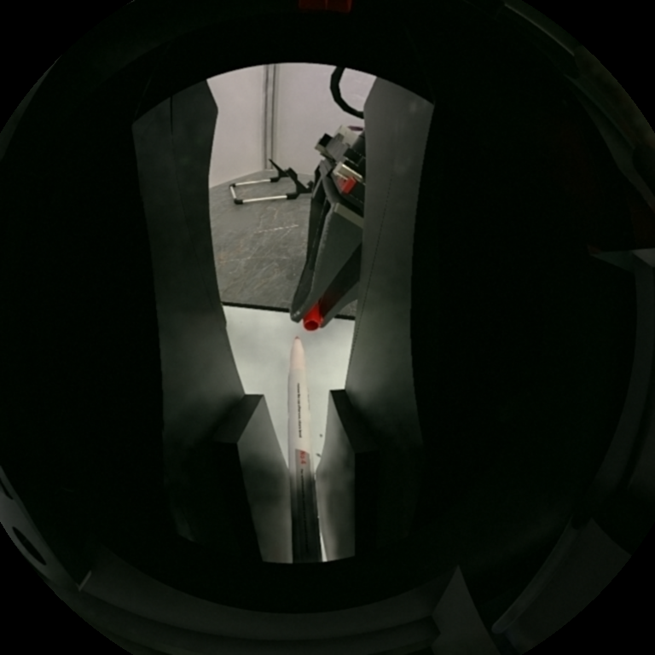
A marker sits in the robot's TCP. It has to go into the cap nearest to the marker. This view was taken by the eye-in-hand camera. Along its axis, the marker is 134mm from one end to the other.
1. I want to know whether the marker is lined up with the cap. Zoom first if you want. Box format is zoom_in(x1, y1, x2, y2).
zoom_in(250, 310, 350, 410)
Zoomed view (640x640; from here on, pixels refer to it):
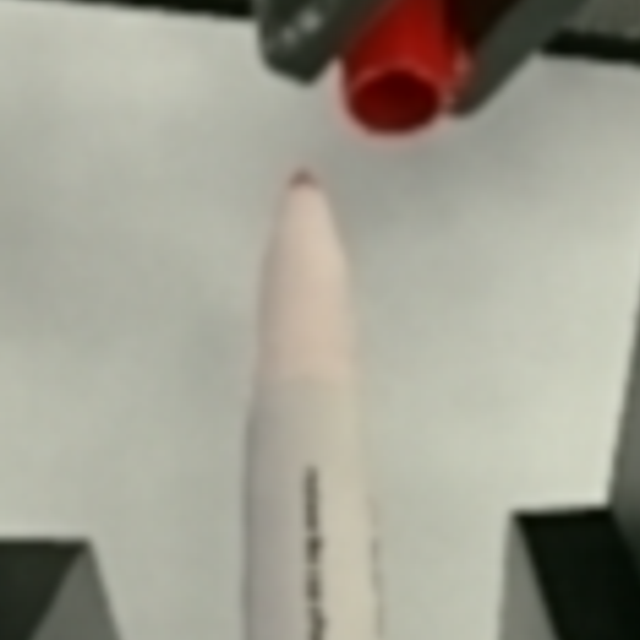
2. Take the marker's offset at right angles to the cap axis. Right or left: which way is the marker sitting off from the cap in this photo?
left
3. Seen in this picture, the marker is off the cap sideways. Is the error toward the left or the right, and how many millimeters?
Toward the left, 9.3 mm
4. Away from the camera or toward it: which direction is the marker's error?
Away from the camera.
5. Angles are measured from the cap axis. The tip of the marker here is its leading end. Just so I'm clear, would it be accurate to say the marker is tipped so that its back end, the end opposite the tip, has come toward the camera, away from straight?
Yes
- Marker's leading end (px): (302, 175)
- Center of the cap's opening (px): (395, 102)
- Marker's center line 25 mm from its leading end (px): (305, 355)
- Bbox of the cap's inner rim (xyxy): [350, 70, 440, 132]
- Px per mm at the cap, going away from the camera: 7.0
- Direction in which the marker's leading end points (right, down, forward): [-0.10, -0.58, 0.81]
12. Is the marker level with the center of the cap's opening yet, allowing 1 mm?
No
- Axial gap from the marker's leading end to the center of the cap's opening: 7.3 mm
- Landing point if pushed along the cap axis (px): (301, 120)
